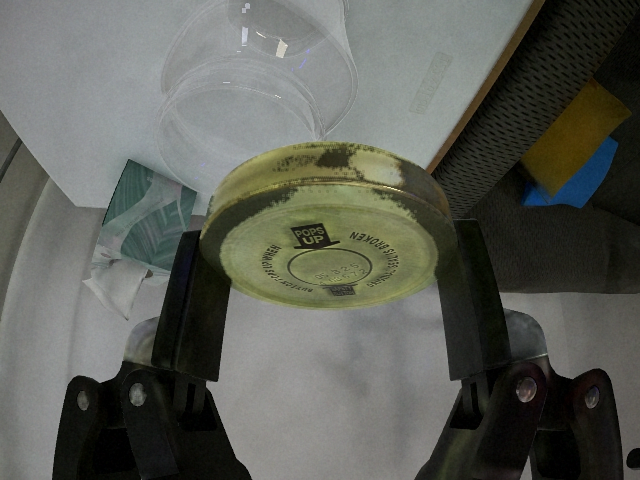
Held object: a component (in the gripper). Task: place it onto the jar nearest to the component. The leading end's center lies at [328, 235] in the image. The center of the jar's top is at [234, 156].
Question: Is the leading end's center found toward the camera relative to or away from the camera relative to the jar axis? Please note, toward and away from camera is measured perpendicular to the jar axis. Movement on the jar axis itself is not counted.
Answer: toward

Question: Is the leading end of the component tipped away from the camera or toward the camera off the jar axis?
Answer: away

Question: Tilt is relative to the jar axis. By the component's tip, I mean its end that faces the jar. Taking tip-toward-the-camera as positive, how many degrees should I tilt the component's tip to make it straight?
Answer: 6.2 degrees

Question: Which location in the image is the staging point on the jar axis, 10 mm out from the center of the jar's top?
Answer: [228, 180]

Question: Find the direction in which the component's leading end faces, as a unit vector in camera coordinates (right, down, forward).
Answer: [0.02, -0.85, 0.53]

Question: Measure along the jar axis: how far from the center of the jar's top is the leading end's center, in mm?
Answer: 29.6 mm

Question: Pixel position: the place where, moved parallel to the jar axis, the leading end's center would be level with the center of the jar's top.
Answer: [329, 155]

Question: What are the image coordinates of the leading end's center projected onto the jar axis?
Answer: [216, 234]
